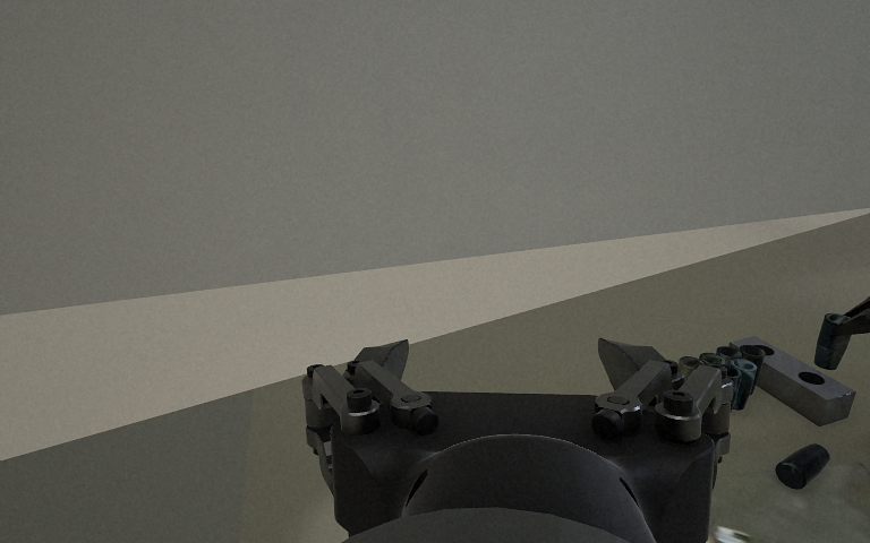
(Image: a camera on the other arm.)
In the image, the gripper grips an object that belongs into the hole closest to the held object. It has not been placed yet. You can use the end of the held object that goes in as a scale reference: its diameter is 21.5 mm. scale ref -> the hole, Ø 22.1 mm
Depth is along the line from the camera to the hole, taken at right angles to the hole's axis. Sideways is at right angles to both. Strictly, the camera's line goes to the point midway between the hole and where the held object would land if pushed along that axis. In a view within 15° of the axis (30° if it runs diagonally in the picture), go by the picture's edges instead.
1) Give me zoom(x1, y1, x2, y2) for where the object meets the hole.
zoom(730, 280, 870, 420)
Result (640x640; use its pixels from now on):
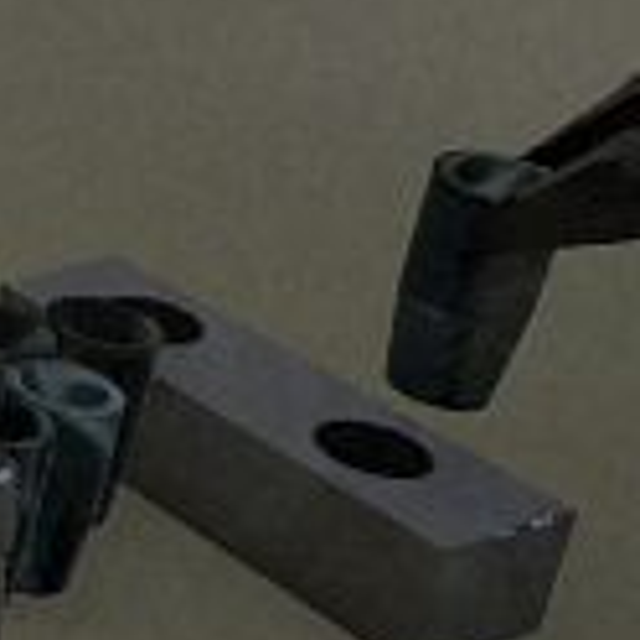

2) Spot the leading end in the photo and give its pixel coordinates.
(436, 386)

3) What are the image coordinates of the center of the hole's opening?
(373, 449)

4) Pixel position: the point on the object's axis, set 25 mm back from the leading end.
(467, 288)

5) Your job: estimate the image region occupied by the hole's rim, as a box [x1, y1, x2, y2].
[313, 420, 433, 479]

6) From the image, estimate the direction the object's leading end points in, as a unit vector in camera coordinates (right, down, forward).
[0.06, 0.91, 0.41]

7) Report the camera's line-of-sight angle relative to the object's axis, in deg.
60.9

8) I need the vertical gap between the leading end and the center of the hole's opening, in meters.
0.026

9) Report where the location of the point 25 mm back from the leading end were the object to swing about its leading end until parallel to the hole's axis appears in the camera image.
(466, 287)

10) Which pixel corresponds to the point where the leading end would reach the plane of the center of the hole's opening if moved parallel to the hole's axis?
(406, 486)

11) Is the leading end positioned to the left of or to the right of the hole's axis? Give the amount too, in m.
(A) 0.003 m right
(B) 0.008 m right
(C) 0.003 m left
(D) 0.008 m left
B

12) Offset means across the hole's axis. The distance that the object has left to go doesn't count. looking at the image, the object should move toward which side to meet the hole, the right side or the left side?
the left side

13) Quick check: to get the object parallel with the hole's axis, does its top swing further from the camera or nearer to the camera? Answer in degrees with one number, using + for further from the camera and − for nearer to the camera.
0.6

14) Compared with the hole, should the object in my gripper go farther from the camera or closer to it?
It should go farther from the camera.

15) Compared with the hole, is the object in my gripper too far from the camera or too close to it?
It's too close to the camera.
